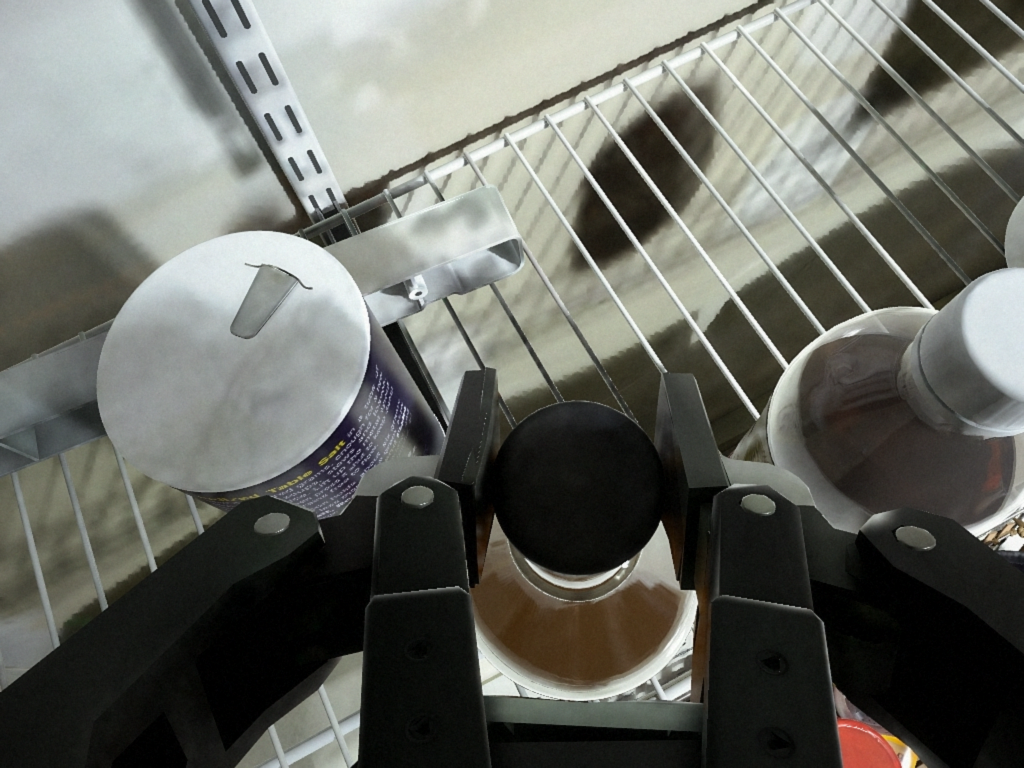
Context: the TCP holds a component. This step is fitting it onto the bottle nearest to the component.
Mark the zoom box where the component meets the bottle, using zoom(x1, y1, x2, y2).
zoom(470, 380, 710, 620)
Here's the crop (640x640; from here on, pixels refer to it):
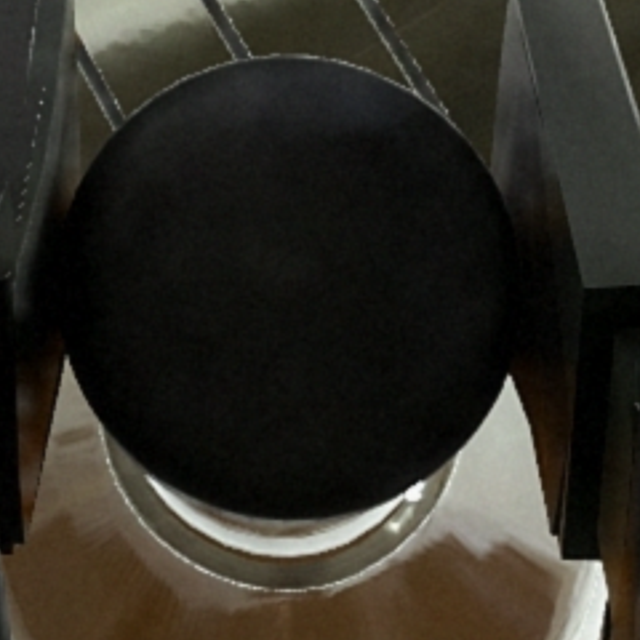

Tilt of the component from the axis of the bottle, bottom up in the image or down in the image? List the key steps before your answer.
Bottom at x=283, y=300
10 mm back along its center line: x=288, y=281
If it were straight, that would be at x=284, y=263
The difference has a component of 18.1 px down in the image
At about 15.24 px/mm, that's 18.1 / 15.24 = 1.2 mm
Its top leans asin(1.2 / 10) = 7° that way, so its bottom points up in the image
Answer: up

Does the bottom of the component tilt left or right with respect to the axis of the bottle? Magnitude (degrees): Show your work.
Bottom at x=283, y=300
10 mm back along its center line: x=288, y=281
If it were straight, that would be at x=284, y=263
The difference has a component of 3.4 px right
At about 15.64 px/mm, that's 3.4 / 15.64 = 0.2 mm
Its top leans asin(0.2 / 10) = 1° that way, so its bottom points left
Answer: left, 1°

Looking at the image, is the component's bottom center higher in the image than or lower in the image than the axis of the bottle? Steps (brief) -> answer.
Bottom at x=283, y=300, bottle at x=280, y=370
Gap along the axis ≈ 13.6 mm
Pushed straight on, it lands at x=283, y=342
Its miss has a component of 28.2 px up in the image
Scale that way ≈ 13.24 px/mm
Offset = 28.2 / 13.24 = 2.1 mm
Answer: higher
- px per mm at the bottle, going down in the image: 13.3
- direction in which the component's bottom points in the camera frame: [0.06, 0.26, 0.96]
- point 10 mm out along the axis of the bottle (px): x=280, y=342
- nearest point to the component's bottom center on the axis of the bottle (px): x=280, y=330
